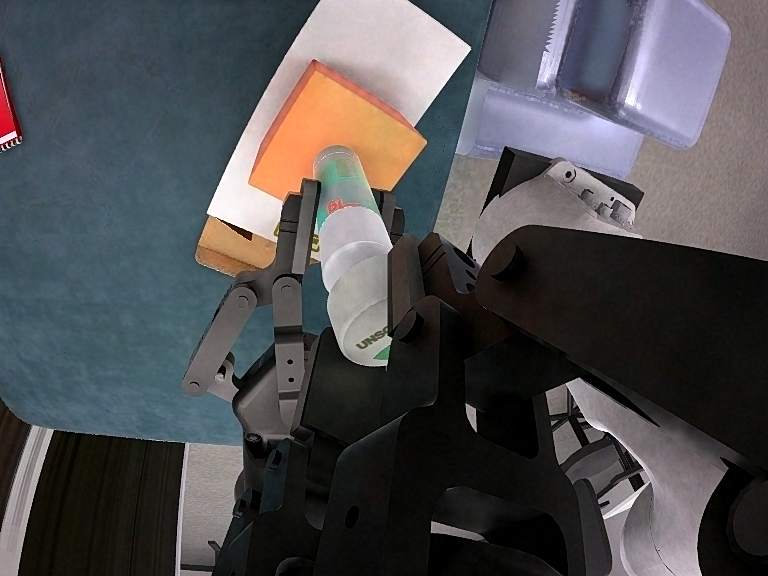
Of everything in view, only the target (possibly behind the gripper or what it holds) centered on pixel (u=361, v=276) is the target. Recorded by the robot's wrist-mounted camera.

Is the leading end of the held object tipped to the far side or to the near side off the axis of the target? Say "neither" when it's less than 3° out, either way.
near side
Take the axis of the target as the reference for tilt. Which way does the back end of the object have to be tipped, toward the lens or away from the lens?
Toward the lens
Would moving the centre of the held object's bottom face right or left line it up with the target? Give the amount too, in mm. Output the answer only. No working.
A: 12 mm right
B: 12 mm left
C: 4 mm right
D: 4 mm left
D
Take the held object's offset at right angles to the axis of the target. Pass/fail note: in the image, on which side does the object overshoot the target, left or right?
Right
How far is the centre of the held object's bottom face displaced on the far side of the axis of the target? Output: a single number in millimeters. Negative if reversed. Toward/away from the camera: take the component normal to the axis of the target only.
-1
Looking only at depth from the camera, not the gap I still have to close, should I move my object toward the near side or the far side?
Toward the far side.
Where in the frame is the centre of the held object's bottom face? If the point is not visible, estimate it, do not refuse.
(381, 296)
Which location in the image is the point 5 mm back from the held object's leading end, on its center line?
(386, 308)
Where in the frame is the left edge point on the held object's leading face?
(328, 314)
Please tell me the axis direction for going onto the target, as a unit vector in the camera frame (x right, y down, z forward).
[-0.18, -0.62, 0.76]
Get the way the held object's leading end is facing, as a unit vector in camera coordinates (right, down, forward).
[-0.31, -0.68, 0.67]
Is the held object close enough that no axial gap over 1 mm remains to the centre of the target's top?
no
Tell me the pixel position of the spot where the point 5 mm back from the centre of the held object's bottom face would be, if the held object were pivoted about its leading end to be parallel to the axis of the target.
(384, 307)
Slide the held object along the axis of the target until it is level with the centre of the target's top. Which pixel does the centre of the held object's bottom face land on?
(374, 270)
